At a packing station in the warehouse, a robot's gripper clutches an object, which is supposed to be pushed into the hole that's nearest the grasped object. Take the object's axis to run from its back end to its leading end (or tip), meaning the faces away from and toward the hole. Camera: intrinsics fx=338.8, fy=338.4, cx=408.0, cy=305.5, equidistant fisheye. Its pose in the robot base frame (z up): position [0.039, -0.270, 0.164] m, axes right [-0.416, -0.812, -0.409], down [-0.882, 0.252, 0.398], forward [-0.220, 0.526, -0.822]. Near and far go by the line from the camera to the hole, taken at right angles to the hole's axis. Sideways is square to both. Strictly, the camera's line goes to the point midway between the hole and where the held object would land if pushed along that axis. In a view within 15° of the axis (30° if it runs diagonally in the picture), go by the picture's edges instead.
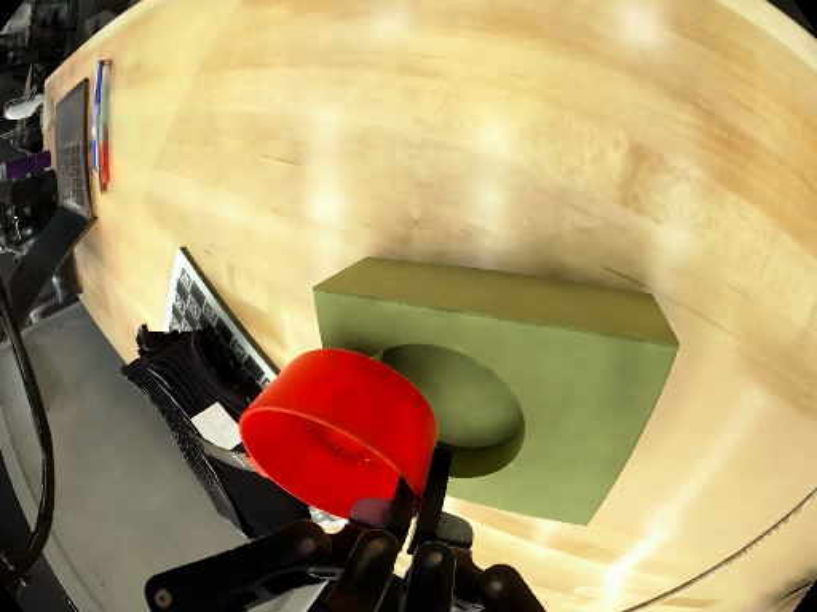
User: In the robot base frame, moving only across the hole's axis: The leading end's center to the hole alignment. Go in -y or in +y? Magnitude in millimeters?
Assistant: -y, 29 mm

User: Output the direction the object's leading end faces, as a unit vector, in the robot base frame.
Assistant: [0.13, 0.09, -0.99]

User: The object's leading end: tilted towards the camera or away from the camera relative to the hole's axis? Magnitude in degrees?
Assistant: towards, 0.7 deg

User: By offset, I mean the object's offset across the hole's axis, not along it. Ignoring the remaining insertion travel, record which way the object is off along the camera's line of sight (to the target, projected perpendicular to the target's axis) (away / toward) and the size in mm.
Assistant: Away, 14 mm

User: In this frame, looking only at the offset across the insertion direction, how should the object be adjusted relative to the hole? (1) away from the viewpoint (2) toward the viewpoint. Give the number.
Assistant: 2

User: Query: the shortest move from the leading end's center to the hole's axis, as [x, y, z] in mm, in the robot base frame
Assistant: [-14.1, -28.8, 0.0]

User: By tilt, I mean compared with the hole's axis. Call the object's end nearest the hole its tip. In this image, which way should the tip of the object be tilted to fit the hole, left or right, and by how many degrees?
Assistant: Right, 9.3 degrees

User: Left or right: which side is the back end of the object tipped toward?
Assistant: Right
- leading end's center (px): [357, 412]
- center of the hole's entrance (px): [435, 421]
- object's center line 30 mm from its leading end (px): [328, 467]
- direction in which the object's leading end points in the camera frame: [0.27, -0.49, 0.83]
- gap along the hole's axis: 8 mm
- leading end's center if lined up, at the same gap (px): [428, 434]
